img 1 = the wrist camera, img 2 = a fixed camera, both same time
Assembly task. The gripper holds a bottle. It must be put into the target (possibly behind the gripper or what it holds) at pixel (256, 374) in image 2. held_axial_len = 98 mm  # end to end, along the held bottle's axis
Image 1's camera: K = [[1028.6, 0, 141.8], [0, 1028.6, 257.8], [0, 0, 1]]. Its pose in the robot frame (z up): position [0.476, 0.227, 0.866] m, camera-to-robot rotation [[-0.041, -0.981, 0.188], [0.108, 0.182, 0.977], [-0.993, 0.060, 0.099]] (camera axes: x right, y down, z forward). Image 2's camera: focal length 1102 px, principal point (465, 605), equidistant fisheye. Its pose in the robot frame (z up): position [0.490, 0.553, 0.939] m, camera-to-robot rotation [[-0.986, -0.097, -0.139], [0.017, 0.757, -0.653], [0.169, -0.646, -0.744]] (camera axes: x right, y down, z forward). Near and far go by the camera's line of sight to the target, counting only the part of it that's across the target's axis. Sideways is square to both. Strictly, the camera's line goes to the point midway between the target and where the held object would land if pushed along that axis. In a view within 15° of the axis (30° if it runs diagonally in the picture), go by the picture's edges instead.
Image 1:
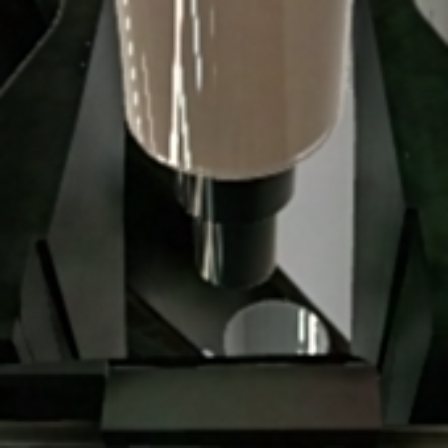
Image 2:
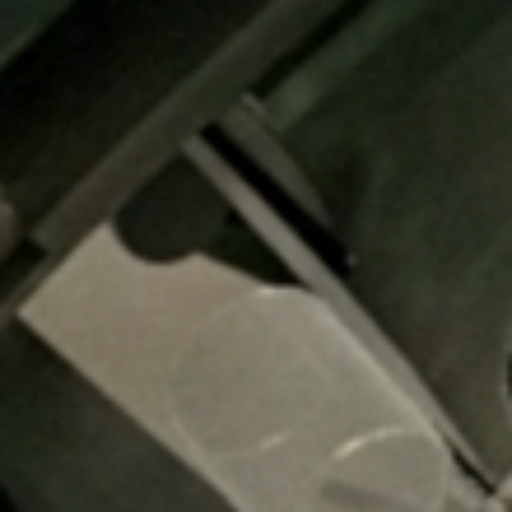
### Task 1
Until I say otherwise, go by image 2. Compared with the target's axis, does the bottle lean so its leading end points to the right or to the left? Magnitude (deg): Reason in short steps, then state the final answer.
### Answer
Leading end at (175, 214)
10 mm back along its center line: (146, 183)
If it were straight, that would be at (147, 183)
The difference has a component of 0.8 px to the left
At about 7.55 px/mm, that's 0.8 / 7.55 = 0.1 mm
Its back end leans asin(0.1 / 10) = 1° that way, so its leading end points to the right
Answer: 1 deg right

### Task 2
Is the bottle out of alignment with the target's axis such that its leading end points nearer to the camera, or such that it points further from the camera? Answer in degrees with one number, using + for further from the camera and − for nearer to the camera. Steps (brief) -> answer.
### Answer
Leading end at (175, 214)
10 mm back along its center line: (146, 183)
If it were straight, that would be at (147, 183)
The difference has a component of 1.2 px nearer to the camera
At about 6.17 px/mm, that's 1.2 / 6.17 = 0.2 mm
Its back end leans asin(0.2 / 10) = 1° that way, so its leading end points further from the camera
Answer: 1

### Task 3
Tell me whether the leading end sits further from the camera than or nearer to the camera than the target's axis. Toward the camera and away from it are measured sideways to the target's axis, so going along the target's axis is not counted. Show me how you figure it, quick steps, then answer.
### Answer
Image 2: leading end at (175, 214), target at (256, 374)
Image 1: leading end at (235, 262), target at (275, 340)
Let g be the gap along the axis, d the offset away from image 2's camera, and s the offset to the right in image 2
s ≈ 5.2 mm
In image 2 it looks 22.7 mm out along the axis: 0.68 g - 0.73 d + 0.02 s = 22.7
In image 1 it looks -8.6 mm across the axis (right is positive): 0.88 d - 0.47 s = -8.6
Solving: g = 25.7 mm, d = -7.0 mm
Answer: nearer
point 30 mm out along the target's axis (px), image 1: (280, 244)
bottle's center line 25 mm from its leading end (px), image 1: (234, 167)
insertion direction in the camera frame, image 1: [0.06, 0.69, 0.72]
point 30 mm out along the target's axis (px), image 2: (160, 258)
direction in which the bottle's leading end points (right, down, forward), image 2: [0.57, 0.66, -0.49]
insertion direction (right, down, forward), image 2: [0.55, 0.66, -0.51]
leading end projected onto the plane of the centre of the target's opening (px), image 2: (261, 309)
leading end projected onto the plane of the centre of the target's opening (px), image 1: (235, 342)

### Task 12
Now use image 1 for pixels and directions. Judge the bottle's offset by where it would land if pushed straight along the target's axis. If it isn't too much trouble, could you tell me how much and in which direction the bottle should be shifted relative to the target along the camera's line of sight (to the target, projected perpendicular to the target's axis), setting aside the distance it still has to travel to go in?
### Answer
1.0 mm away from the camera

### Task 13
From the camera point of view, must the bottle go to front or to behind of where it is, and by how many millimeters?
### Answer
To behind, 1.0 mm
